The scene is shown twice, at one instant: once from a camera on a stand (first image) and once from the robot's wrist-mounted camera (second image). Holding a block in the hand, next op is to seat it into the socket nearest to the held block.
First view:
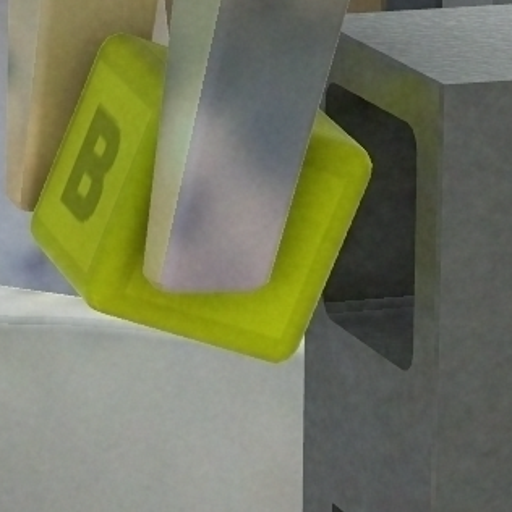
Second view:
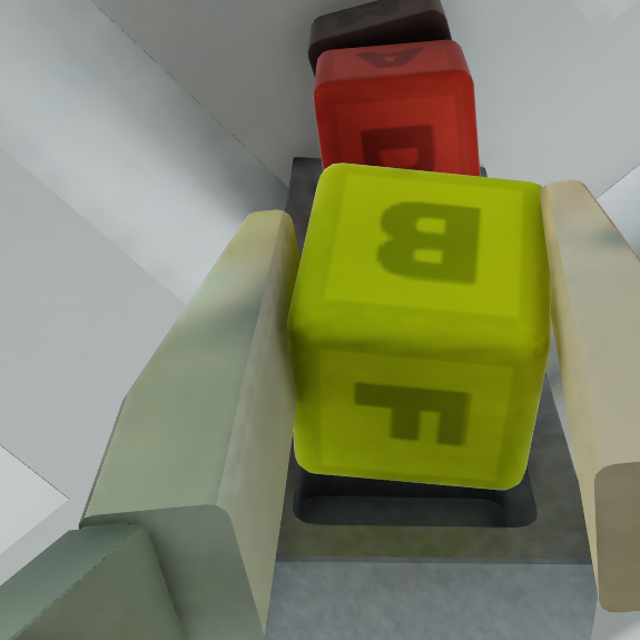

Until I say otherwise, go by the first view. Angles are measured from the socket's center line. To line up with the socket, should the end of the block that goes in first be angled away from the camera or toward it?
toward

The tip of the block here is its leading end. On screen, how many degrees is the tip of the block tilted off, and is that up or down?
20°, down

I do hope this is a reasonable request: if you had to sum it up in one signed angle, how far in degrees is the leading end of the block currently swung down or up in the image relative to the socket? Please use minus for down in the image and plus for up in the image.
-20°

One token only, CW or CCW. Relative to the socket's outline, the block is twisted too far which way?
CW

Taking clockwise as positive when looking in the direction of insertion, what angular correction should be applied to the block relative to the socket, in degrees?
-6°

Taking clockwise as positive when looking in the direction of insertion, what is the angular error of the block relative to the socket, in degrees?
6°

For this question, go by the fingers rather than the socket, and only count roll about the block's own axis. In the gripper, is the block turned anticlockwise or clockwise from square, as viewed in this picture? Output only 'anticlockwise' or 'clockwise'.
clockwise

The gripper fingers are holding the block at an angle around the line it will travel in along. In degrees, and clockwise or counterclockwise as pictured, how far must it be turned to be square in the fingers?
6 degrees, counterclockwise
